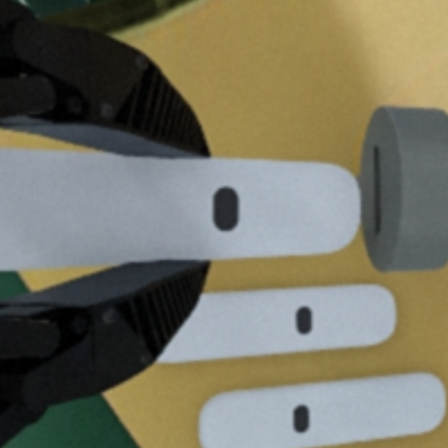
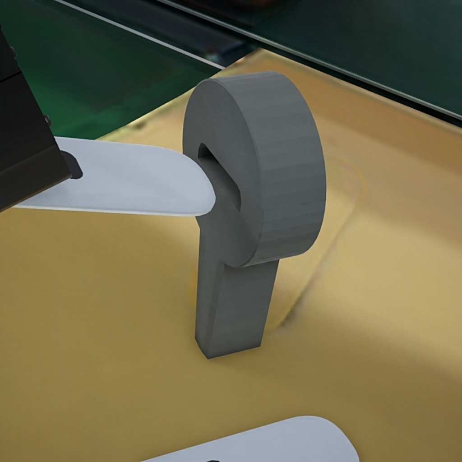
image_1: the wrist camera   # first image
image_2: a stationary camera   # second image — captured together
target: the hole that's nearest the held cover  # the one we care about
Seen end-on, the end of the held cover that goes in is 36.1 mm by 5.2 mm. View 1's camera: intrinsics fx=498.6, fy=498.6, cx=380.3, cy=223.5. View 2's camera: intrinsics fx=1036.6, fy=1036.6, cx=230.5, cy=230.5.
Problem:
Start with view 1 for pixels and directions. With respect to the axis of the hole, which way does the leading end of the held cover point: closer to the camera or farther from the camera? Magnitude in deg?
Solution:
farther, 15°
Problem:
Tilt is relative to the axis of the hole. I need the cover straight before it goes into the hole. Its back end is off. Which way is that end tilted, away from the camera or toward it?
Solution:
Toward the camera.
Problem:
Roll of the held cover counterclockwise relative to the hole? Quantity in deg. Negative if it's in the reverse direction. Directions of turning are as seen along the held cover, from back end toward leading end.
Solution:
-6
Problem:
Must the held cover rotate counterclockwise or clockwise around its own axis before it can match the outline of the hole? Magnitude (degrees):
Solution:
counterclockwise, 6°
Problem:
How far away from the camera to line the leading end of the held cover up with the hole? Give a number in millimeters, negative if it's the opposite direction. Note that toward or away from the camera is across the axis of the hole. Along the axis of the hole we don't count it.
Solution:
3.9
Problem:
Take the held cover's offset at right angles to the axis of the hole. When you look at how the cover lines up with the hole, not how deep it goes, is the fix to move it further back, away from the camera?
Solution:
Yes
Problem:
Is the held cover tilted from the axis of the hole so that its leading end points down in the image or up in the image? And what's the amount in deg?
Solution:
0°
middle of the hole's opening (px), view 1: [377, 189]
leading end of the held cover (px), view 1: [360, 208]
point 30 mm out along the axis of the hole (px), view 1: [311, 189]
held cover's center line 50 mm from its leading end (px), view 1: [247, 208]
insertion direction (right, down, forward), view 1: [0.97, -0.01, 0.26]
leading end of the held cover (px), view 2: [208, 182]
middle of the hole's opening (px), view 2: [219, 174]
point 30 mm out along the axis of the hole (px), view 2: [147, 186]
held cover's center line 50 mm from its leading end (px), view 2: [88, 172]
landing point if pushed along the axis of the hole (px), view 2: [229, 178]
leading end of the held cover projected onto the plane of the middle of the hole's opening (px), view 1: [379, 208]
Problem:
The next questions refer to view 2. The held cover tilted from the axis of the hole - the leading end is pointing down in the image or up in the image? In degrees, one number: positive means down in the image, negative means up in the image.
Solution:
12
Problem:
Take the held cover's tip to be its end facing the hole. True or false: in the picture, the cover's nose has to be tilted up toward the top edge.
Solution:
True
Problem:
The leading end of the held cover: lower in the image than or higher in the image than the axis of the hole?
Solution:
lower
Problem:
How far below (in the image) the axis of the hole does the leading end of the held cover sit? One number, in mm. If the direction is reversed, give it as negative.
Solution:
2.3
